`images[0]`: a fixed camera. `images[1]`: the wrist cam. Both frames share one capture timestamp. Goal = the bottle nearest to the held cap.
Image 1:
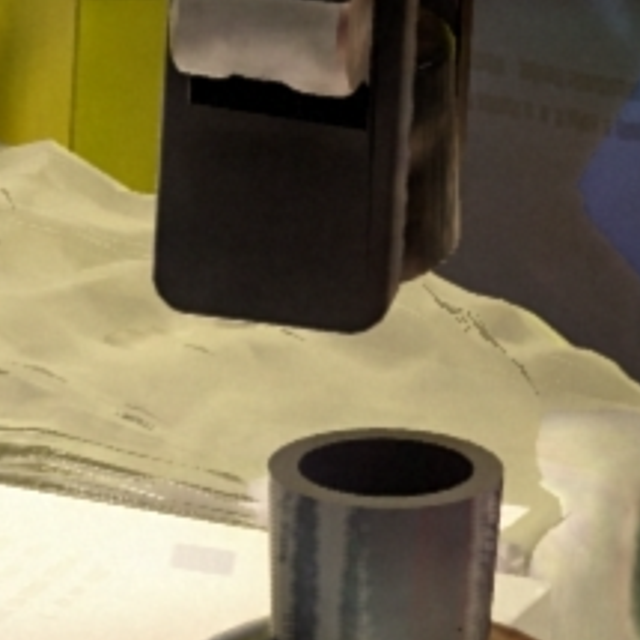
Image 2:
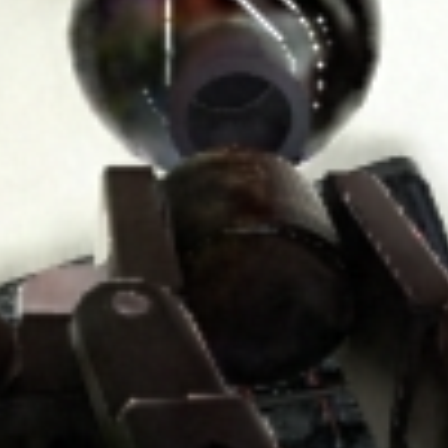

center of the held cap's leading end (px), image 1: [315, 241]
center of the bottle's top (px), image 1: [385, 466]
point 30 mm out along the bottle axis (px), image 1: [395, 157]
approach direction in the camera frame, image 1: [0.01, 0.93, 0.36]
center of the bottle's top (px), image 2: [238, 121]
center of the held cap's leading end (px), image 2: [228, 227]
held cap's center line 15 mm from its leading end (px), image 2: [248, 287]
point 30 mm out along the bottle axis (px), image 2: [255, 214]
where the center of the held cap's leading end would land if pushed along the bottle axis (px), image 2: [219, 163]
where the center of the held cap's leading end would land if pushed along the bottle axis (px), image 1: [309, 451]

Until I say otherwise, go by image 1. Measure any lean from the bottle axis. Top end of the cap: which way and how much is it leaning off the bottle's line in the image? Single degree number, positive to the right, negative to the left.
-3°

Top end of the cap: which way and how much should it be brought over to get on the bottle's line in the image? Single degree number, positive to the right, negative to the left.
3°

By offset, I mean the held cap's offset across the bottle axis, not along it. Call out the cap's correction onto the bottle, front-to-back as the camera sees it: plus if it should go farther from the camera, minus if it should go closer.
-3.6 mm

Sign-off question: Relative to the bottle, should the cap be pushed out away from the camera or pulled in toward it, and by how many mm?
In toward the camera, 3.6 mm

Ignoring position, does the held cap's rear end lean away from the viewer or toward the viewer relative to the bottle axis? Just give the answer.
toward

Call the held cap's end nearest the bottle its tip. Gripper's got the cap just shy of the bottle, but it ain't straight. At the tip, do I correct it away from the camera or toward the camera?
Toward

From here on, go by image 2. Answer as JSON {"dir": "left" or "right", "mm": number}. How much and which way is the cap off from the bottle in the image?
{"dir": "left", "mm": 3.9}

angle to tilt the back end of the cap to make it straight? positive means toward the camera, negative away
+3°

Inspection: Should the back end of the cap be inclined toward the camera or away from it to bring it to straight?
The back end should be inclined 3° toward the camera.
